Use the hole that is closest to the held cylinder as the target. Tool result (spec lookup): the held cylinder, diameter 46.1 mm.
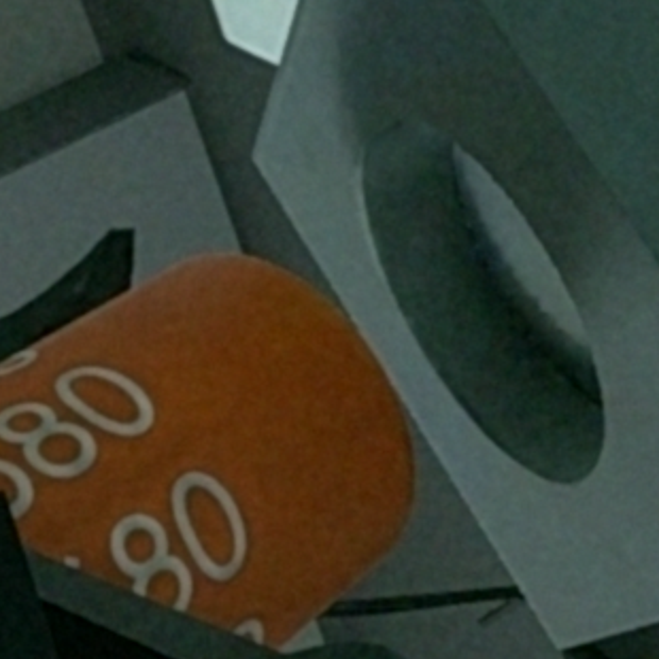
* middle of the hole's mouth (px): [473, 304]
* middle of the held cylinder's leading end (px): [270, 416]
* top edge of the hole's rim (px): [374, 129]
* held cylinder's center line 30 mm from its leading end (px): [108, 530]
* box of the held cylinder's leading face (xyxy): [140, 250, 419, 570]
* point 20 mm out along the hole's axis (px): [340, 377]
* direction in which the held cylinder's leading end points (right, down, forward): [0.65, -0.40, 0.64]
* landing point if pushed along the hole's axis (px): [446, 319]
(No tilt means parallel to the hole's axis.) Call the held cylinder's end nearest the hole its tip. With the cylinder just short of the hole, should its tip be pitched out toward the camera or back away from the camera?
Out toward the camera
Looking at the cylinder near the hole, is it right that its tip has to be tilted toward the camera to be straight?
Yes
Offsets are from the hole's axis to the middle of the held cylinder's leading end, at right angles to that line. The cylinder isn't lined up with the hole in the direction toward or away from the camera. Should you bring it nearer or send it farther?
Nearer
